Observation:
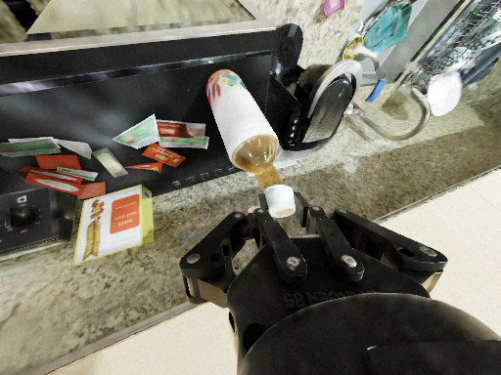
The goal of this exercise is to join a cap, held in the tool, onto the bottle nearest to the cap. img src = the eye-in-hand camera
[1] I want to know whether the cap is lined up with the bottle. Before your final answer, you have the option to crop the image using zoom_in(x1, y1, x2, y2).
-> zoom_in(230, 140, 330, 240)
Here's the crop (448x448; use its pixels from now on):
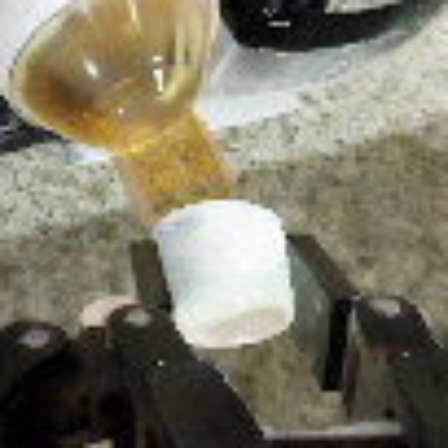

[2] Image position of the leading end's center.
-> (215, 233)

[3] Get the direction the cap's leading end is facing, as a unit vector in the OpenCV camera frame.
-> [0.02, -0.85, 0.52]

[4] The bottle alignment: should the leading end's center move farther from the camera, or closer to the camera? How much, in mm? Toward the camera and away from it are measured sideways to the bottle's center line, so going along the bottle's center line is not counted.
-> Unclear from this view: probably between 12.0 mm closer and 1.0 mm farther. I'd look again from closer, or from another side.

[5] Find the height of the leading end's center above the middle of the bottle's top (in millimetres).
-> 8.7 mm

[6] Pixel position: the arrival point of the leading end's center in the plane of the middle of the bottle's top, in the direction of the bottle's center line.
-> (200, 204)

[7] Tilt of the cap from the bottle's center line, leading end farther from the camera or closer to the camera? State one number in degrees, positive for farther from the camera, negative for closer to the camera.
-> +11

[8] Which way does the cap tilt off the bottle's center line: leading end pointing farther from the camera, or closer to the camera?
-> farther

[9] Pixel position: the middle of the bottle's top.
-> (190, 205)

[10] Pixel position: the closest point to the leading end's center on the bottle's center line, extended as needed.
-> (204, 234)

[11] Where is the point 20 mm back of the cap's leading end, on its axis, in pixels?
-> (221, 306)

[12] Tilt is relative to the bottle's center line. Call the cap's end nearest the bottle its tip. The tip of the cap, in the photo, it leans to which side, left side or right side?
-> right

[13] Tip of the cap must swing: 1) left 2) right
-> 1
